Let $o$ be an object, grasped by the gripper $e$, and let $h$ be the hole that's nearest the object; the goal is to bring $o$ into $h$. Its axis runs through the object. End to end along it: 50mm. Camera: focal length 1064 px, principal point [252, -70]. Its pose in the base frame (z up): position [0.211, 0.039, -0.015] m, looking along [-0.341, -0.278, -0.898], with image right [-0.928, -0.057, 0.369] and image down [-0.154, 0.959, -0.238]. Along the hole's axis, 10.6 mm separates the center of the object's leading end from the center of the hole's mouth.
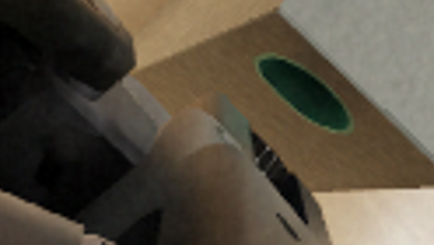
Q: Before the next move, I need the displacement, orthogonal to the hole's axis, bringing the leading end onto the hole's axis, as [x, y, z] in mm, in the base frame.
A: [0.3, -0.2, -0.1]
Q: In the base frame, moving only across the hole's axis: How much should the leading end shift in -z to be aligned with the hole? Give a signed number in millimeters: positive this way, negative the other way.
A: +0.1
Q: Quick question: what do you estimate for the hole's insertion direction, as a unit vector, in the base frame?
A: [-0.60, -0.80, 0.00]
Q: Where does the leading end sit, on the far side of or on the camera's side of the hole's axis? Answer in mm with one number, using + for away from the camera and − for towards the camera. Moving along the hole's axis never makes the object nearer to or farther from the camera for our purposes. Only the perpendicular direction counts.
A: 0.0
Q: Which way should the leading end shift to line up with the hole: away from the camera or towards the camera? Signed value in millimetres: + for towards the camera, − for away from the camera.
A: 0.0
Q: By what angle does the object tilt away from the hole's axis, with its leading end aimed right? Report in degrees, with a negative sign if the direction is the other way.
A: +7
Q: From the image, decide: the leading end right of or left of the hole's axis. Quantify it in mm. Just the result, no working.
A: Right, 0.4 mm
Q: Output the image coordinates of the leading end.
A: [259, 152]
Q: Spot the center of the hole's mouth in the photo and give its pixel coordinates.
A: [302, 92]
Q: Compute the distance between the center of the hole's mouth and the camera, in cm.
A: 15.2 cm
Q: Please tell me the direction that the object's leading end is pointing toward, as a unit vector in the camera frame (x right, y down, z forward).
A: [0.70, -0.61, 0.38]
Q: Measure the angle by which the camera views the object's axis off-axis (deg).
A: 75°
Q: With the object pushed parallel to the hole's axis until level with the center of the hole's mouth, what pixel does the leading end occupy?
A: [304, 94]
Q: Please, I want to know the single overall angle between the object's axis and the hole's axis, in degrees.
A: 7°
